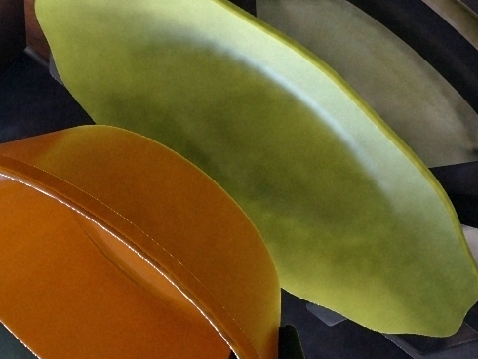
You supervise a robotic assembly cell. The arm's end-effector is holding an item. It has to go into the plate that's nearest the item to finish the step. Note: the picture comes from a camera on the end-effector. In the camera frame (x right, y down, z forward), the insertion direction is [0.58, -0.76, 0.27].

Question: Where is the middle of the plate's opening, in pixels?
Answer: [240, 171]

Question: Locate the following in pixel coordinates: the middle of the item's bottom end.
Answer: [169, 227]

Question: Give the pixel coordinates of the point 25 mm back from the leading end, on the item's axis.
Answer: [94, 319]

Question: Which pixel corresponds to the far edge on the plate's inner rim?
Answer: [198, 221]

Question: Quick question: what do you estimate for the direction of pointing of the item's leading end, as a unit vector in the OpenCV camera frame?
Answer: [0.54, -0.72, 0.45]

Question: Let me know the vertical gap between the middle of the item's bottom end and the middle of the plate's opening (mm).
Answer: 14.6 mm

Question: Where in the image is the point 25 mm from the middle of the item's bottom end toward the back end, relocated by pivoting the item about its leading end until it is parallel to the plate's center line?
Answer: [91, 325]

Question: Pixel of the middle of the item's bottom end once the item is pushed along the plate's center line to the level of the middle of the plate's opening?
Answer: [212, 174]

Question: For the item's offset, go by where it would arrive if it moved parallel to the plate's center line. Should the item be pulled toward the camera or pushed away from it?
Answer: pulled

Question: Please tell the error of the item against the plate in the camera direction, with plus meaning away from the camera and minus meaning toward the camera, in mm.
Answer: +10.5 mm

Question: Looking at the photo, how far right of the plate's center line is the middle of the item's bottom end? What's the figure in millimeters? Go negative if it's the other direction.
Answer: -4.1

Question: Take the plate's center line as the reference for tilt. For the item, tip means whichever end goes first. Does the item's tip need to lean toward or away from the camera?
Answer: It needs to lean toward the camera.

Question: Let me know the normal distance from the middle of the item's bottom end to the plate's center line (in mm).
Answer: 11.3 mm
